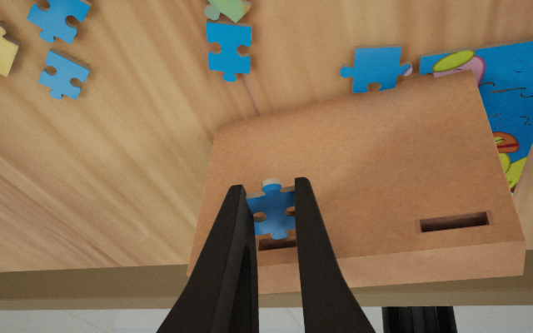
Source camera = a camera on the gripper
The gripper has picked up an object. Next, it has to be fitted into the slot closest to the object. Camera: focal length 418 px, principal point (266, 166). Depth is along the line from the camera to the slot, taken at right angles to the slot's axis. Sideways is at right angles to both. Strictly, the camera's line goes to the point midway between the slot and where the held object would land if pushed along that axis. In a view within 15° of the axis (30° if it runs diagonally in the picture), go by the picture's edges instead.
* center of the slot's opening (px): (283, 242)
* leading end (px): (279, 236)
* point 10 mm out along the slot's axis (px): (271, 227)
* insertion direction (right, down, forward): [0.40, 0.57, 0.72]
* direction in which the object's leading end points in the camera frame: [0.10, 0.61, 0.79]
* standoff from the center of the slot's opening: 3.9 mm
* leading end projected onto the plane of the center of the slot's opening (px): (284, 242)
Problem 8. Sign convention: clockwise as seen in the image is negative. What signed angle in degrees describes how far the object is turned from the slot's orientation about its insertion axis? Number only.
13
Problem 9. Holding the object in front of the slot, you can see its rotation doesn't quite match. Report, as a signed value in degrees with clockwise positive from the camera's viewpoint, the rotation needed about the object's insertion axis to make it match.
+13 degrees
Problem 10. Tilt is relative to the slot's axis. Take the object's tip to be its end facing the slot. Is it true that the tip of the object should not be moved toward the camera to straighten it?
No
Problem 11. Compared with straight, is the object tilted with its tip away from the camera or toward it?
It's tilted with its tip away from the camera.
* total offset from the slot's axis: 0.4 mm
